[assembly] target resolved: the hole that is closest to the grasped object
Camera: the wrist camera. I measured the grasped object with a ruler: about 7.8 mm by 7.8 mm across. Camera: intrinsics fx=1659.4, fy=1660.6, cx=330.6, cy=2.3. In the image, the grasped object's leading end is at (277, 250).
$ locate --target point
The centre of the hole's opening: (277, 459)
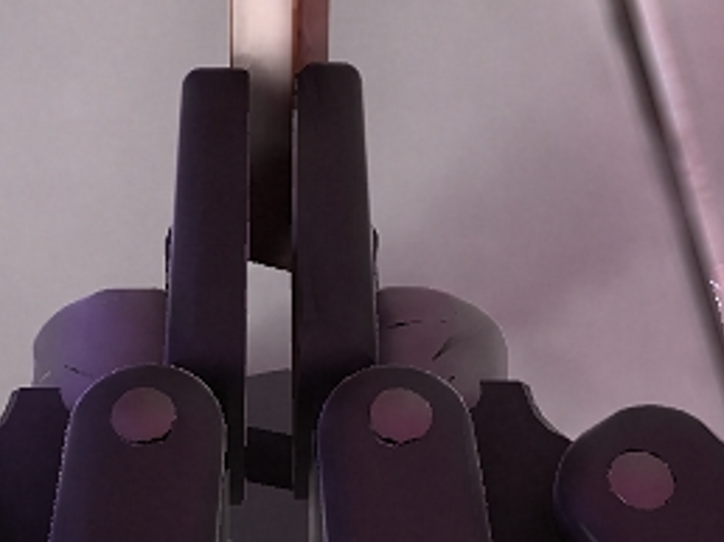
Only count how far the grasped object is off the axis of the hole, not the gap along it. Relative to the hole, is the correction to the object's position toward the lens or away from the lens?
Away from the lens
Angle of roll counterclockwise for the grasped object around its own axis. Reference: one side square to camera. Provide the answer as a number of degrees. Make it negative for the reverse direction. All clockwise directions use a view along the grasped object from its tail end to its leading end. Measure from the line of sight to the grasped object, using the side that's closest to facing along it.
-26
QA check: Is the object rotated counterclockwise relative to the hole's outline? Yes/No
No
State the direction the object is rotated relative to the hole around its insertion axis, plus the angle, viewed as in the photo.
clockwise, 22°
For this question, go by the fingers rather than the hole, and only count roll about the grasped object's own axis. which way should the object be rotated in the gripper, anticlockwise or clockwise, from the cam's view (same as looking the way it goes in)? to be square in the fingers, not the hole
anticlockwise
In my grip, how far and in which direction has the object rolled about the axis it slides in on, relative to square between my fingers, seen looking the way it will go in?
27° clockwise
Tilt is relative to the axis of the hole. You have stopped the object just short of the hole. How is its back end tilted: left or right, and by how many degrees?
Left, 13°
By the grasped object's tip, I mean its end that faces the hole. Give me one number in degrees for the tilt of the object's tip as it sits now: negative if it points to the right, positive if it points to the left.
-13°
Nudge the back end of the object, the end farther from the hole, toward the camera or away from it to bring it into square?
Toward the camera
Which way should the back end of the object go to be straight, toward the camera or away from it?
Toward the camera, by 8°.
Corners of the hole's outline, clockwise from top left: (245, 425), (315, 440), (310, 494), (237, 479)
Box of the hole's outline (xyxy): [237, 425, 315, 494]
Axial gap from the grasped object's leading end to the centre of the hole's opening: 32.7 mm
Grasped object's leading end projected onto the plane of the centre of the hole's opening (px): (220, 467)
